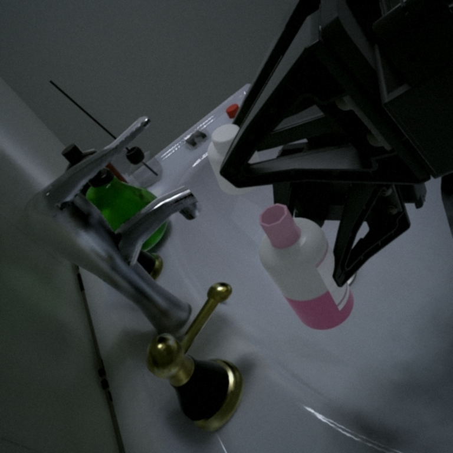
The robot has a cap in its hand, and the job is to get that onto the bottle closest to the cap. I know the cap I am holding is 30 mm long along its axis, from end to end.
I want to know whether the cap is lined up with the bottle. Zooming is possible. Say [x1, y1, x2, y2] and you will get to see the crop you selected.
[130, 70, 320, 260]
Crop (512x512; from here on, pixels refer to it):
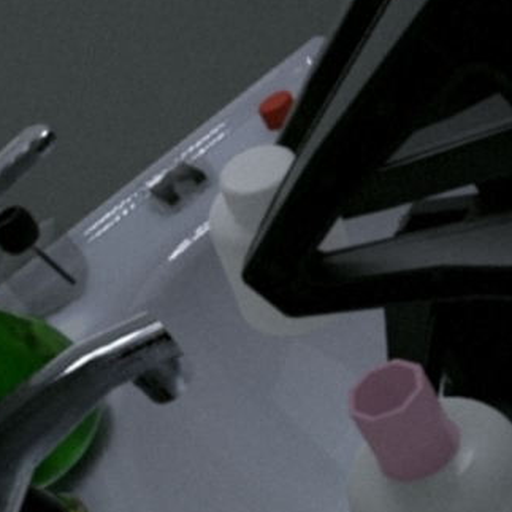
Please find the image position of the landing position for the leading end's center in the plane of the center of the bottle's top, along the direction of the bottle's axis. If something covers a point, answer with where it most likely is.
(366, 404)
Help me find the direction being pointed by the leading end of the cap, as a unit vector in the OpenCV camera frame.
[0.27, 0.62, 0.73]
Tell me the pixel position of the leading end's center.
(298, 291)
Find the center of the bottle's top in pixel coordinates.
(384, 389)
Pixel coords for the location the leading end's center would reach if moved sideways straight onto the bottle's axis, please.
(319, 275)
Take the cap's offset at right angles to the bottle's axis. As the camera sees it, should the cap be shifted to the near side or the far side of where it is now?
the far side
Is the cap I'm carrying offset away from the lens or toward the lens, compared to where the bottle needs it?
It's offset toward the lens.
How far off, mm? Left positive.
5 mm
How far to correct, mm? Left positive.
-5 mm
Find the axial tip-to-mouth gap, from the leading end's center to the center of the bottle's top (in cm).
3.3
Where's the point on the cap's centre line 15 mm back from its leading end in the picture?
(278, 232)
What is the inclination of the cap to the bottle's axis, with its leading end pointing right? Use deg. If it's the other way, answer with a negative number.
-9.4
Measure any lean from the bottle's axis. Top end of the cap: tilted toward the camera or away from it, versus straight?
Toward
